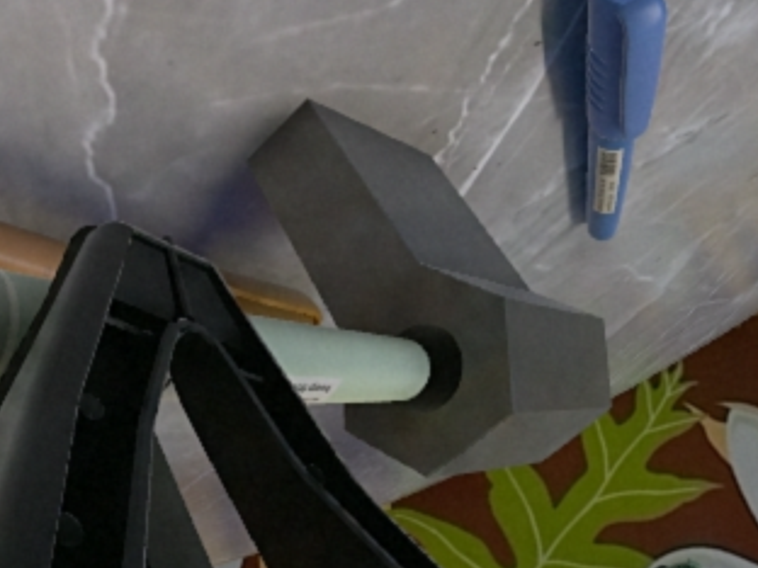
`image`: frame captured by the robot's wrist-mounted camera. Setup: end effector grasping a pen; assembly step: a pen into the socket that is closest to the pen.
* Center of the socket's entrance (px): (421, 368)
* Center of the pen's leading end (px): (408, 369)
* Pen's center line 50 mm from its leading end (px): (175, 352)
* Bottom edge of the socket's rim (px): (416, 413)
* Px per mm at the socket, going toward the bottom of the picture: 6.3
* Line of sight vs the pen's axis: 33°

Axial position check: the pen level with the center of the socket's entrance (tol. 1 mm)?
Yes
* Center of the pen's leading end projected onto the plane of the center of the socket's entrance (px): (410, 370)

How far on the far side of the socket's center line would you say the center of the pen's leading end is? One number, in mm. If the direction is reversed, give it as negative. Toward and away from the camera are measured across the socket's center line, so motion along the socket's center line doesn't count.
2.1

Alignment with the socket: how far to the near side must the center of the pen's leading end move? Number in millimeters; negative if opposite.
2.1

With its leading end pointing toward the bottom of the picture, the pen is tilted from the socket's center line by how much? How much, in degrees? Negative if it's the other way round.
-1

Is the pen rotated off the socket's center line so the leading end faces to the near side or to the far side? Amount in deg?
Near side, 3°

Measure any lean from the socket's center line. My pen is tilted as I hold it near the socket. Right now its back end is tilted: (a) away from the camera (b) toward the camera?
a
